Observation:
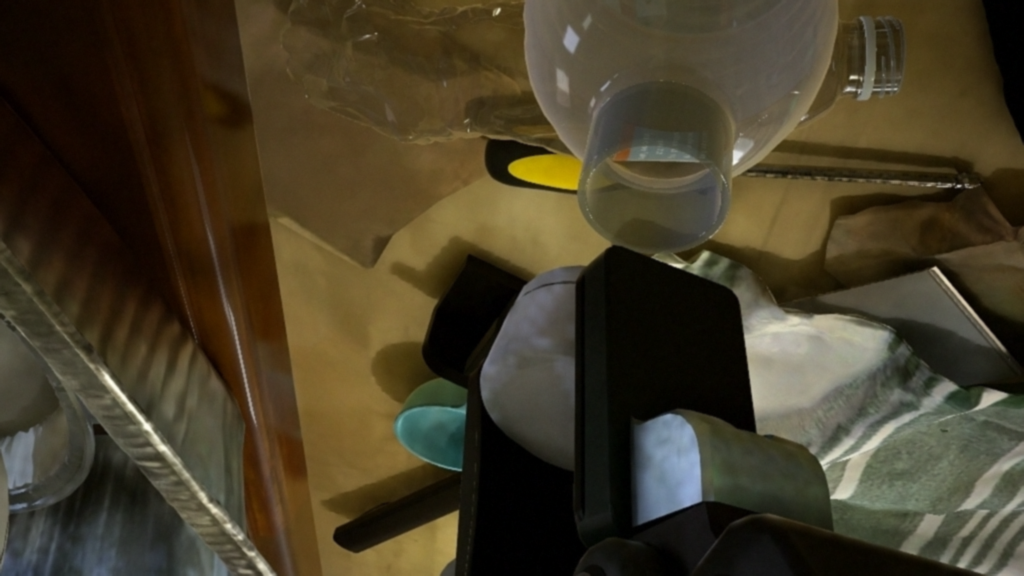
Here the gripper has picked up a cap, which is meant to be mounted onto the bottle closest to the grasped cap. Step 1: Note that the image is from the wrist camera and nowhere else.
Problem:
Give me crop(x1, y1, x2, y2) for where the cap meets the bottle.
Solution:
crop(450, 50, 910, 510)
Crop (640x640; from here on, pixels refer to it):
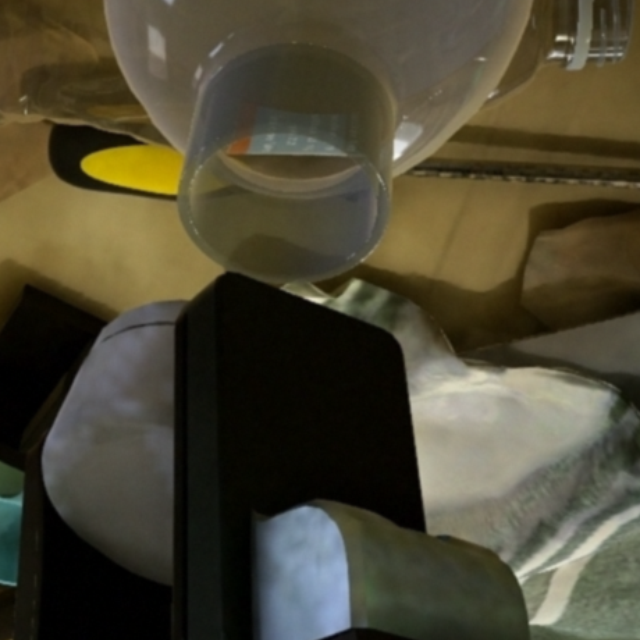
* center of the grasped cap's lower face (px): (209, 397)
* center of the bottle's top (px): (280, 209)
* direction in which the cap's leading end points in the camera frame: [0.35, -0.66, 0.67]
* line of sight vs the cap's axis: 48°
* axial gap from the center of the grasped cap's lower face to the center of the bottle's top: 33.4 mm
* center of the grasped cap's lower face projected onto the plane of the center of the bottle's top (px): (246, 183)
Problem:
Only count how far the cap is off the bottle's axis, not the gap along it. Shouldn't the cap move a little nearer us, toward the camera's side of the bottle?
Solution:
No
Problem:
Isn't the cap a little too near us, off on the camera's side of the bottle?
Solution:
Yes
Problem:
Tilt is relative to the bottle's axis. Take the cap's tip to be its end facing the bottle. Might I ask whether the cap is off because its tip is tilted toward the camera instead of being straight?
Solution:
No
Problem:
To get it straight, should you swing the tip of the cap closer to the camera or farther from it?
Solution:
closer
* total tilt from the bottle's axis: 10°
